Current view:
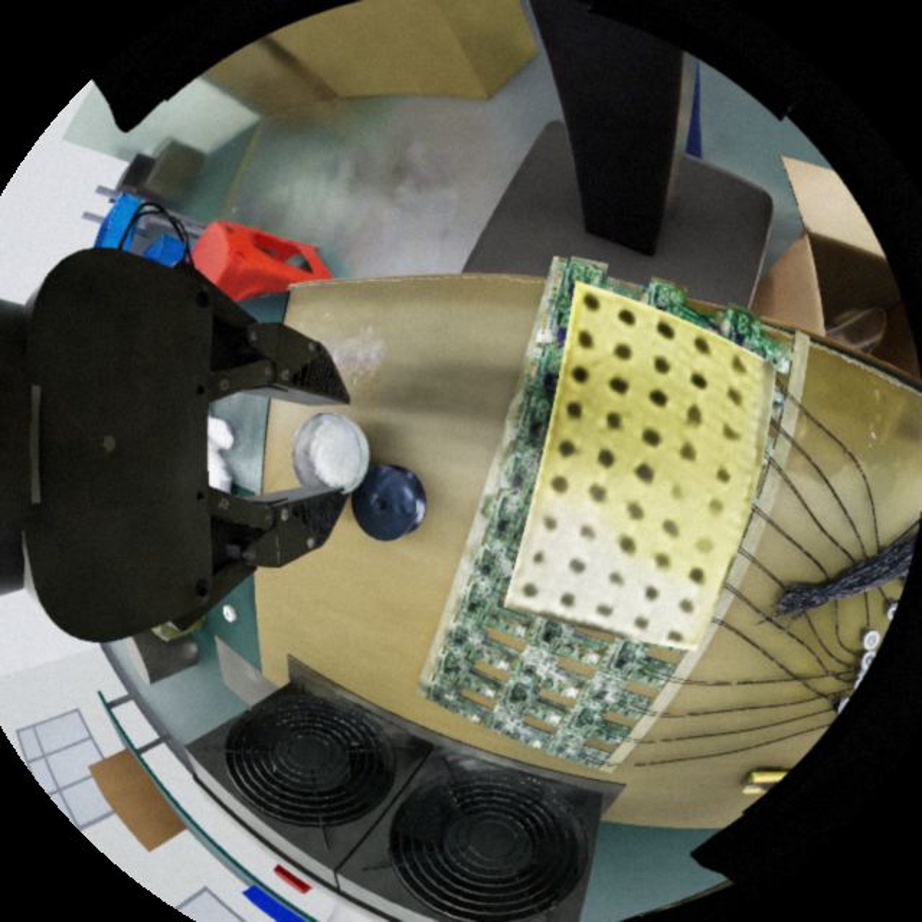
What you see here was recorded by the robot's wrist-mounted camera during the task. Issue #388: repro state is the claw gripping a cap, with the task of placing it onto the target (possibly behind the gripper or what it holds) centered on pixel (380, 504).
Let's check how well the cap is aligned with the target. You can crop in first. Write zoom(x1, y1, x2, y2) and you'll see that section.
zoom(160, 310, 440, 590)
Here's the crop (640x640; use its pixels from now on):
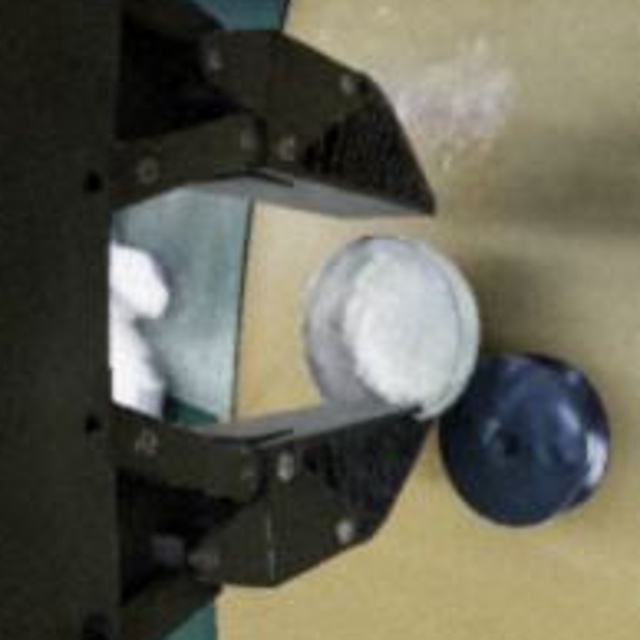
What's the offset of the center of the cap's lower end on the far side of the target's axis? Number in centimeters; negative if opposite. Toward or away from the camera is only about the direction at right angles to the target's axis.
+2.44
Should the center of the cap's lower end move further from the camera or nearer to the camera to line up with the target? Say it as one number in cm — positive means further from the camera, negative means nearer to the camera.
-2.44
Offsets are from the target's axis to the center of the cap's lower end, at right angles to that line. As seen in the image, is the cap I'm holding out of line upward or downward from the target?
upward
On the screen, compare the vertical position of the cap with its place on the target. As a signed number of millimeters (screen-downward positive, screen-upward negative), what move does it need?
+29.8 mm
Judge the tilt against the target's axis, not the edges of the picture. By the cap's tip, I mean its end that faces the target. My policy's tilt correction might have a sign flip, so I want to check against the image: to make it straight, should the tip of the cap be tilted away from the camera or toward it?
The tip should be tilted toward the camera.
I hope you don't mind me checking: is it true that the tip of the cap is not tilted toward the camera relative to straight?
Yes
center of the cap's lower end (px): (394,332)
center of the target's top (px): (505,443)
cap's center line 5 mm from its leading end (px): (384,333)
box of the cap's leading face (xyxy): [319, 237, 479, 426]
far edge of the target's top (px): (438,449)
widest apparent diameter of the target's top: 173 px
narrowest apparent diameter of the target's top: 140 px
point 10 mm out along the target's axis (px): (480,449)
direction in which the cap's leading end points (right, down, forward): [0.20, -0.05, 0.98]
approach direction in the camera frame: [0.37, -0.04, 0.93]
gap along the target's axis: 0.55 cm
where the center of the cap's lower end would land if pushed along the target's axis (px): (409,331)
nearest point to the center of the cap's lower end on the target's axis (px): (492,446)
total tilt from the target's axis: 10 degrees
